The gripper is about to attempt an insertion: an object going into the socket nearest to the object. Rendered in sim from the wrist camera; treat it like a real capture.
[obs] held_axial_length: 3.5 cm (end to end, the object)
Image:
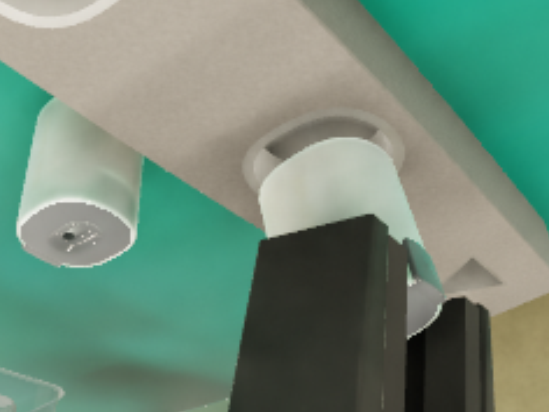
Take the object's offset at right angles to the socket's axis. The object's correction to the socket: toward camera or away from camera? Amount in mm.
Away from camera, 1.4 mm.
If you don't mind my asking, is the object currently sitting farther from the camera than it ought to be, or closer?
closer
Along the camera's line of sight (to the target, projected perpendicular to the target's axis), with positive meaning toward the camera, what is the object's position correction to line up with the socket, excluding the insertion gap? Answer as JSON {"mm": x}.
{"mm": -1.4}
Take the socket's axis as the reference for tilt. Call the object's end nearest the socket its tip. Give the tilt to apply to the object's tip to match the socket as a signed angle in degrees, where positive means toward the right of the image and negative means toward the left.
+6°
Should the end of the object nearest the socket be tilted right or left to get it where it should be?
right
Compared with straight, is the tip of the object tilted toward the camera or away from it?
The tip is tilted 3° away from the camera.
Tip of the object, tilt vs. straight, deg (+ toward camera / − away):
-3°
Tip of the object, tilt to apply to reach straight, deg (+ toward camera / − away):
3°
